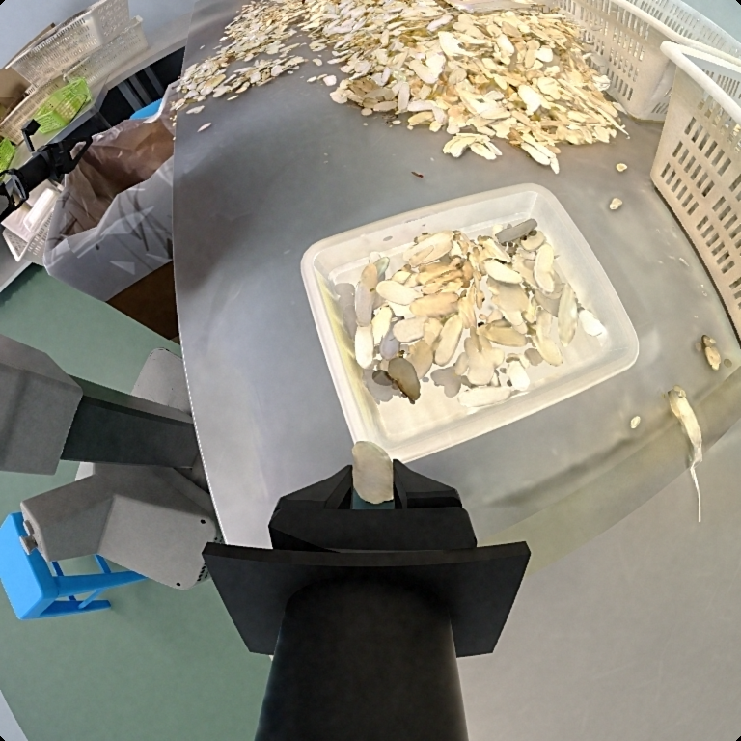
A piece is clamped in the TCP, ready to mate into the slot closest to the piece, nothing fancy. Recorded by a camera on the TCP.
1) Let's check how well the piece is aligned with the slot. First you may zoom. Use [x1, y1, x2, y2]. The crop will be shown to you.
[290, 390, 430, 530]
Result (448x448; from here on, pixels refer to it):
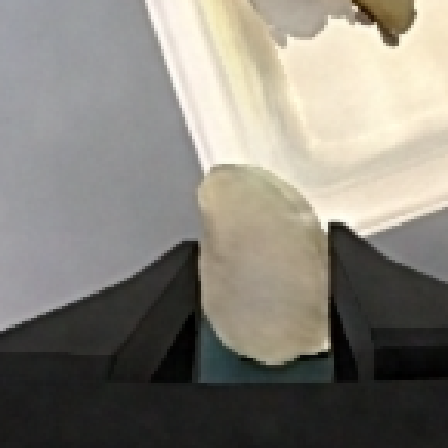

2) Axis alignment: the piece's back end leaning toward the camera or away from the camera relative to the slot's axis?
toward

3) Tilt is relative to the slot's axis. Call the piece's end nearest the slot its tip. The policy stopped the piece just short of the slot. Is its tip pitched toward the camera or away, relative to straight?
Its tip is pitched away from the camera.

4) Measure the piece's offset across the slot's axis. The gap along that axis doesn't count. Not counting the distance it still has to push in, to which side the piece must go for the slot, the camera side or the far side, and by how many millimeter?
To the far side, 2.4 mm.

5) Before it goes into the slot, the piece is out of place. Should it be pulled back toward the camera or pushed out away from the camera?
Pushed out
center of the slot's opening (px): (309, 353)
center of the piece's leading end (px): (282, 361)
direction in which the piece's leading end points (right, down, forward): [0.15, 0.89, 0.43]
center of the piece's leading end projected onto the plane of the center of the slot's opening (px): (282, 365)
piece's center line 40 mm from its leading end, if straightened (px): (246, 174)
